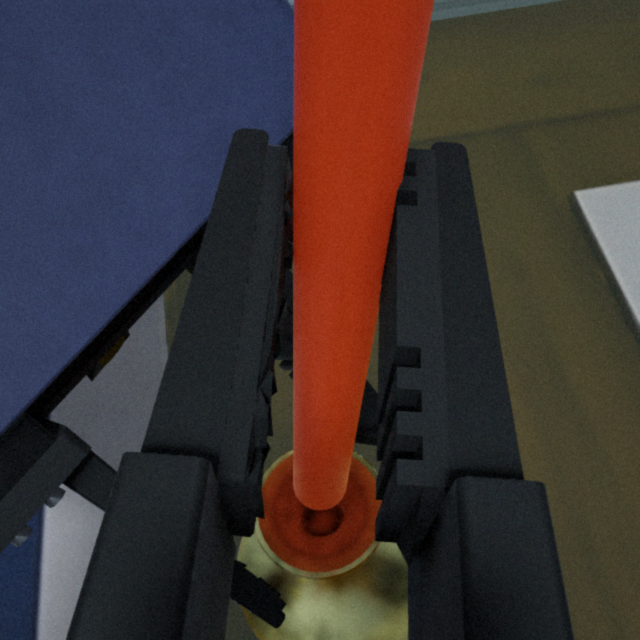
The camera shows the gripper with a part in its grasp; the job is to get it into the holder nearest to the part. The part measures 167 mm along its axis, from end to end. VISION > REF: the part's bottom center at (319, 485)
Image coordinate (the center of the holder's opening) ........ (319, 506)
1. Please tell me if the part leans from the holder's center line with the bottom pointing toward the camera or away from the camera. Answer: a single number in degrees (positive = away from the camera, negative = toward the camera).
0

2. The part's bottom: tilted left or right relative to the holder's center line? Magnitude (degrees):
6 degrees left

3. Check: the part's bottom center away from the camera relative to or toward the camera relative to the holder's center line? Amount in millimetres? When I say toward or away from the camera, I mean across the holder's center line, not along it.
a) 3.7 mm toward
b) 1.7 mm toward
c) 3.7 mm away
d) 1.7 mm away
a
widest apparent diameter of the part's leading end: 53 px
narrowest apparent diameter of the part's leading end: 51 px
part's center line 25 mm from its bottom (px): (323, 439)
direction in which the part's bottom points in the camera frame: [-0.03, 0.55, 0.83]
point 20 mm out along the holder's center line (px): (313, 481)
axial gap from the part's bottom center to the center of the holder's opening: 26.9 mm
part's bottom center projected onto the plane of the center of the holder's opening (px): (326, 519)
